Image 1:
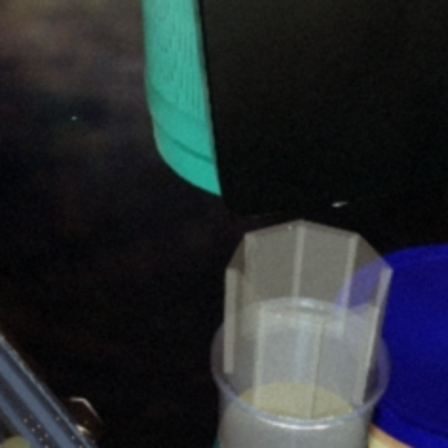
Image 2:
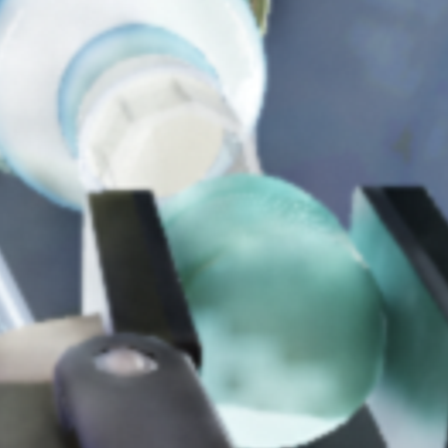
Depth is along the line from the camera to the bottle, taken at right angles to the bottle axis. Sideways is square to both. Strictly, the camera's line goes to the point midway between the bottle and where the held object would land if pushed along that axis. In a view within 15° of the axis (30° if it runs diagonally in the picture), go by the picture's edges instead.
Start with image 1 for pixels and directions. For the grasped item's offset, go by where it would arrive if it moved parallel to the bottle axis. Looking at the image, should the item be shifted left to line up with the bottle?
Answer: No
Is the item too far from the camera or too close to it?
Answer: Too close to the camera, by 4.6 mm.
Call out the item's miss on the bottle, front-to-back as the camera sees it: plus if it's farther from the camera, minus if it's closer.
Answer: -4.6 mm
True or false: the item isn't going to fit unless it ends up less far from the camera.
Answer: False
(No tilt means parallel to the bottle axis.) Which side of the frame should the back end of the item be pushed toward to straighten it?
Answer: Right
